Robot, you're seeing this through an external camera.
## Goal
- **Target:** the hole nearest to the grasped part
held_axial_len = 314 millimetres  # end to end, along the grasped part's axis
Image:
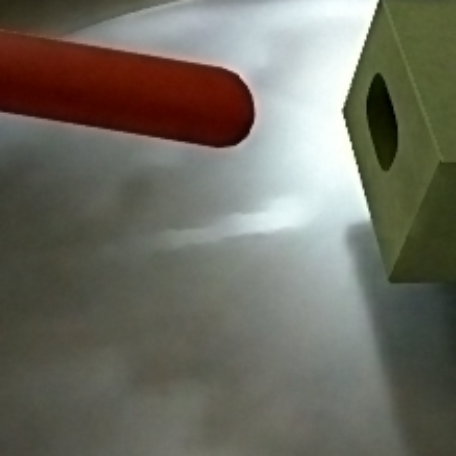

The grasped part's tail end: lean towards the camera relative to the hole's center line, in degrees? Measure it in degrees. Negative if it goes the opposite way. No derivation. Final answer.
7
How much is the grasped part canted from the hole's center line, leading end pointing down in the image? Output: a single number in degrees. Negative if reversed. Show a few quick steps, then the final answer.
Leading end at (250, 111)
30 mm back along its center line: (86, 84)
If it were straight, that would be at (81, 106)
The difference has a component of 22.3 px up in the image
At about 5.79 px/mm, that's 22.3 / 5.79 = 3.9 mm
Its tail end leans asin(3.9 / 30) = 7° that way, so its leading end points down in the image
So: 7
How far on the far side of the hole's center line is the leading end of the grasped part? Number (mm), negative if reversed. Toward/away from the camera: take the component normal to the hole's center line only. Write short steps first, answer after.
Leading end at (250, 111), hole at (381, 121)
Gap along the axis ≈ 28.3 mm
Pushed straight in, it lands at (393, 115)
Its miss has a component of 12.0 px towards the camera
Scale that way ≈ 1.76 px/mm
Offset = 12.0 / 1.76 = 6.8 mm
So: -6.8
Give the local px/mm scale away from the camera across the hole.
1.7
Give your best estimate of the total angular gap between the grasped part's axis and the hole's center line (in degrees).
10
